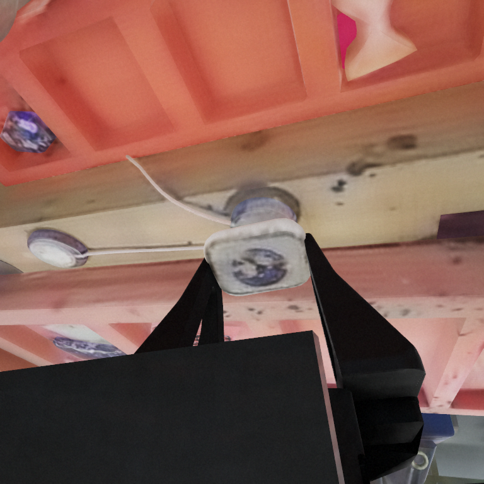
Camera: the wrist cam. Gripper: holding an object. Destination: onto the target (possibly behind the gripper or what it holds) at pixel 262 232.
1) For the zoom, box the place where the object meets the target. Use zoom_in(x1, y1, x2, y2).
zoom_in(180, 150, 330, 300)
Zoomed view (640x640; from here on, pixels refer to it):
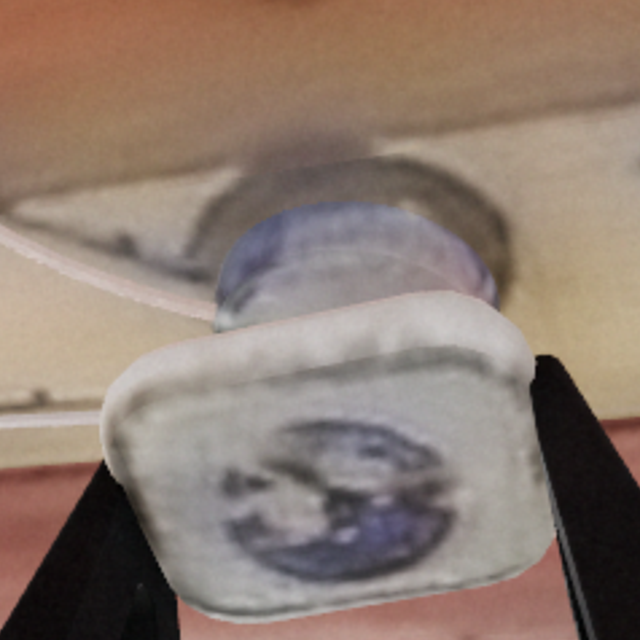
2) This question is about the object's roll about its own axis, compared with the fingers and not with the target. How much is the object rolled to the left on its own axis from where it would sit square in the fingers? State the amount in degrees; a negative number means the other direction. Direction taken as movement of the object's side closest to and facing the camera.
2
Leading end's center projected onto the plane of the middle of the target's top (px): (348, 303)
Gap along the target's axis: 18.9 mm
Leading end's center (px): (334, 432)
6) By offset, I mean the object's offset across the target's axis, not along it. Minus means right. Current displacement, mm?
0.9 mm
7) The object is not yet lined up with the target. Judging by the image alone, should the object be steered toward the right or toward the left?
Toward the right
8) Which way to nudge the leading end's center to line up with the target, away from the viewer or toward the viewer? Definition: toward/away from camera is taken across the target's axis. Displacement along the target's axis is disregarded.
Away
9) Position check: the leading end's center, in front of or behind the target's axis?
In front
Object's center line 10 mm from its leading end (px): (336, 498)
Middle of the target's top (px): (351, 351)
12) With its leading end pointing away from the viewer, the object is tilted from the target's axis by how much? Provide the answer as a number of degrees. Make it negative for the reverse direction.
10
